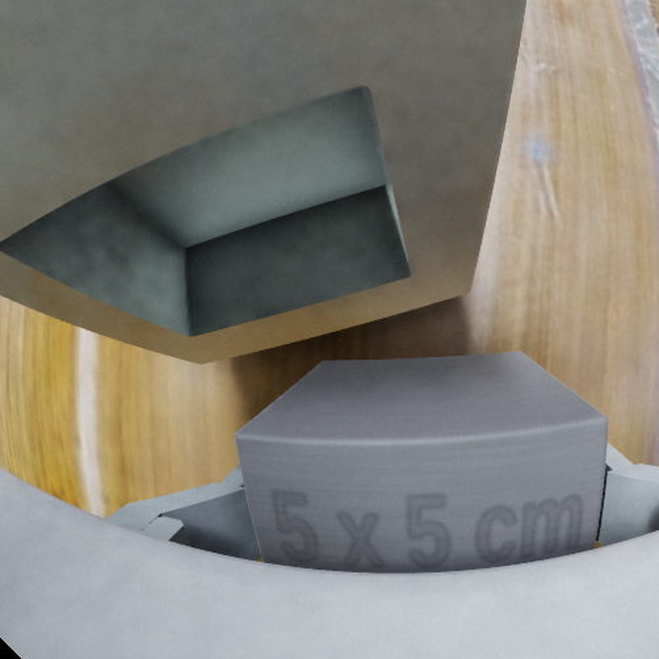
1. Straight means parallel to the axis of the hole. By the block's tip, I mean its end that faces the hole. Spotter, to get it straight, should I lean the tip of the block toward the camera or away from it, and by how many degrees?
Away from the camera, 22°

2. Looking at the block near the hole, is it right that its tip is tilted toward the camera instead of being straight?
Yes

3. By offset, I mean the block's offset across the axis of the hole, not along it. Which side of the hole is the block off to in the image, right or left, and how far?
Right, 28.8 mm

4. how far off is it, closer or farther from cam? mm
farther, 17.3 mm

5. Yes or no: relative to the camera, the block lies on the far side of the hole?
Yes

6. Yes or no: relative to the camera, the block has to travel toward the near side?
Yes

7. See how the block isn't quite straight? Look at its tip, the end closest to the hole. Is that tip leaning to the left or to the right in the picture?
Right

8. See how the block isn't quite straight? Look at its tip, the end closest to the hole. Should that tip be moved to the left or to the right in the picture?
Left

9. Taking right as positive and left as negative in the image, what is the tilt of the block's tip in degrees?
9°
